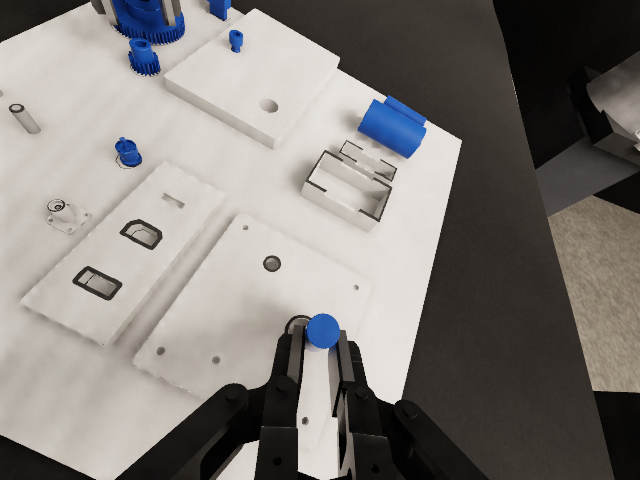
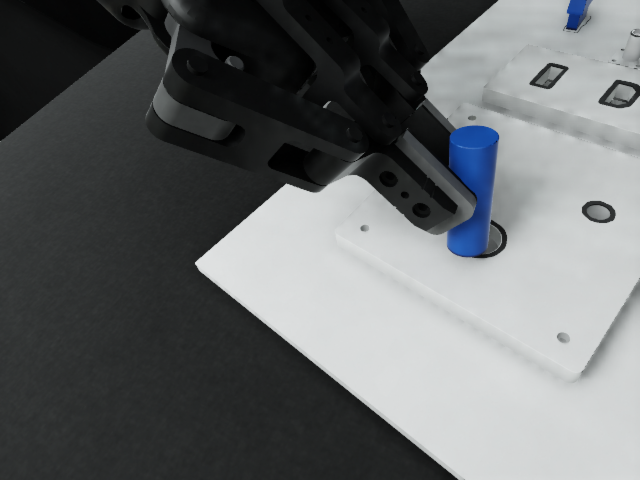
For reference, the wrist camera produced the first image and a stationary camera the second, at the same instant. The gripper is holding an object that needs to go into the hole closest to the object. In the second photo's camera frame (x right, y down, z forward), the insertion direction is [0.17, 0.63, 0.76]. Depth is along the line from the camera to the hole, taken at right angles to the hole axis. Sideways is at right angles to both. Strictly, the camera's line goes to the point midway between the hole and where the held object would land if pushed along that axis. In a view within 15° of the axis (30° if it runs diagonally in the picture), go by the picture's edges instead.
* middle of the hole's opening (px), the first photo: (301, 331)
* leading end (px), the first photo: (314, 338)
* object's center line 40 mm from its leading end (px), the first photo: (321, 332)
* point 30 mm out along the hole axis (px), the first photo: (314, 324)
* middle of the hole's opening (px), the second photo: (479, 237)
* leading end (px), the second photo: (466, 244)
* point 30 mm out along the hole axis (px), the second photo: (486, 186)
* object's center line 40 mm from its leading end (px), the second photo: (472, 159)
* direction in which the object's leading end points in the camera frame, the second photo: [0.15, 0.76, 0.64]
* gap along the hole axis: 3 mm
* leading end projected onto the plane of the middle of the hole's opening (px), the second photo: (466, 250)
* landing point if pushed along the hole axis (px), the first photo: (313, 339)
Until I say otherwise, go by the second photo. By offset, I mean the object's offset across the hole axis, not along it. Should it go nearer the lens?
No
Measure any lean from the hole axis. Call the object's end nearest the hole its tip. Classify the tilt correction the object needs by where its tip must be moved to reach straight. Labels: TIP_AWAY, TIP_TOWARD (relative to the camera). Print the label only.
TIP_AWAY
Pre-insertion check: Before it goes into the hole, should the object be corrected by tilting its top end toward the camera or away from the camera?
Its top end should be tilted 10° toward the camera.
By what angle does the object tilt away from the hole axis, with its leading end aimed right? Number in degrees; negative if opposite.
+2
